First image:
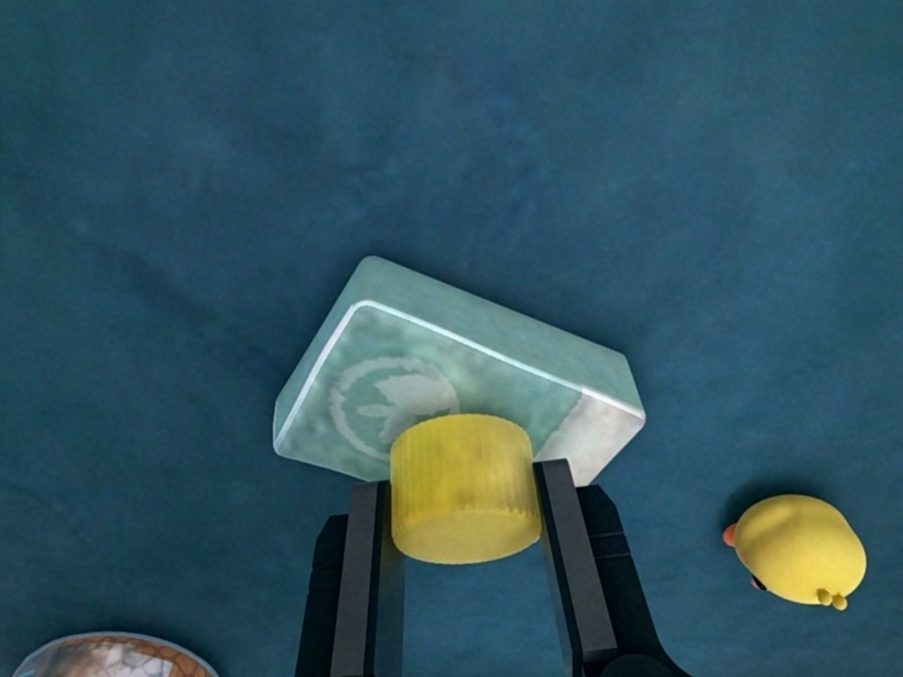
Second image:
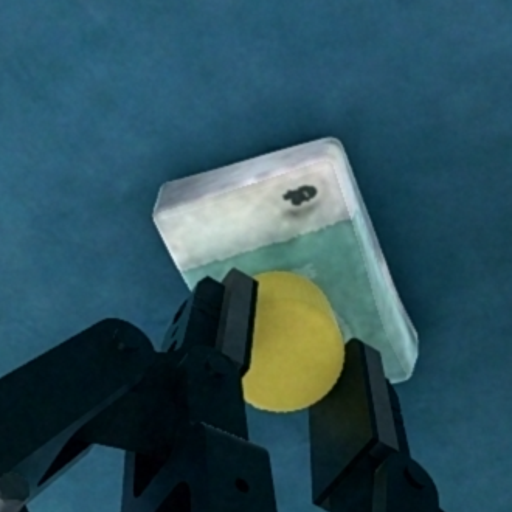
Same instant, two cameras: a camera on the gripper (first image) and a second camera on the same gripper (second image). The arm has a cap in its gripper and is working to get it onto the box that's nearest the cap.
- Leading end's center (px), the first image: (460, 449)
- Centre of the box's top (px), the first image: (459, 443)
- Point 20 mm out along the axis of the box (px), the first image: (464, 513)
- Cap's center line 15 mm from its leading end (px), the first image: (466, 517)
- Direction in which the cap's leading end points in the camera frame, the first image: [-0.06, -0.78, 0.62]
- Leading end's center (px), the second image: (276, 324)
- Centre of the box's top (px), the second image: (287, 300)
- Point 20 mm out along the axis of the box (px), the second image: (282, 349)
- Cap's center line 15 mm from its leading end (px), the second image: (282, 349)
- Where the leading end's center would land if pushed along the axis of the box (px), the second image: (278, 309)
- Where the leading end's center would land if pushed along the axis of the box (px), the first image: (459, 429)

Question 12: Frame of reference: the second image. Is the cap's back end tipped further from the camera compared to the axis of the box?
No

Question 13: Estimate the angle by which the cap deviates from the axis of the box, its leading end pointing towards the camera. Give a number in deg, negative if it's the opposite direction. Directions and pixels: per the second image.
-15

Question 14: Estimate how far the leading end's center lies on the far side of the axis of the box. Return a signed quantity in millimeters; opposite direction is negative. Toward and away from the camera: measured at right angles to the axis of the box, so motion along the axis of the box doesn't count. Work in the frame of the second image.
3
